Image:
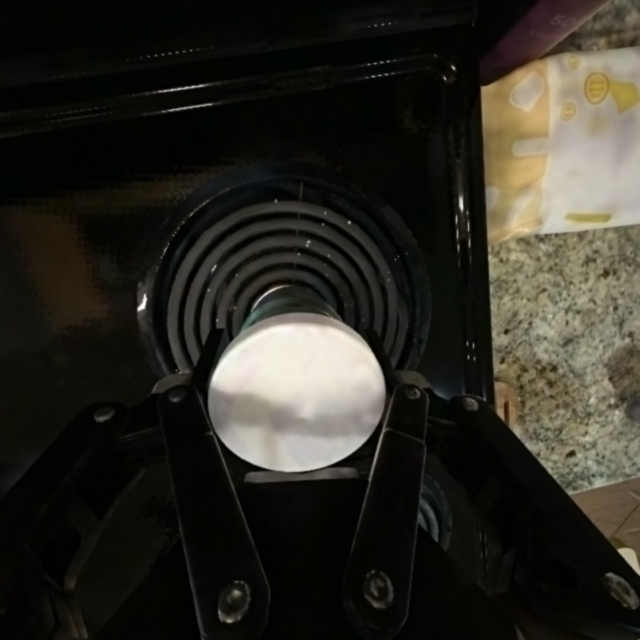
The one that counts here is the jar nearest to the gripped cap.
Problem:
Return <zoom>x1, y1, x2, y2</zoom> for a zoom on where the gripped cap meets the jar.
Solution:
<zoom>180, 290, 420, 530</zoom>
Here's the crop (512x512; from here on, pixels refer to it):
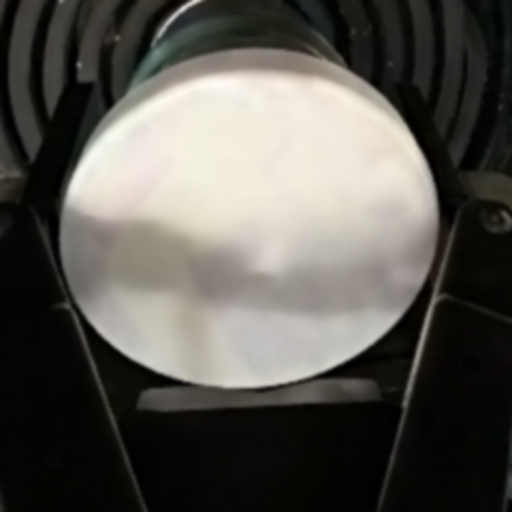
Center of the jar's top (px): (245, 155)
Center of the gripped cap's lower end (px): (252, 211)
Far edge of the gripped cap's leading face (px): (262, 347)
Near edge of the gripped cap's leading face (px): (239, 45)
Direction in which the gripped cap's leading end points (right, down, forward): [-0.08, -0.35, 0.93]
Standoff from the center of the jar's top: 29.8 mm
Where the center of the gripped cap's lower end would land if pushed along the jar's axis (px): (247, 154)
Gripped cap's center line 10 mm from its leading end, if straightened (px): (254, 236)
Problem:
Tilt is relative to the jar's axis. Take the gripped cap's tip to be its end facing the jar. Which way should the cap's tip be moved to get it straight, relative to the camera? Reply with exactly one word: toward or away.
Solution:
away
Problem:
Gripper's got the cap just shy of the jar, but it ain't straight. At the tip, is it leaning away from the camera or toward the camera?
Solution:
Toward
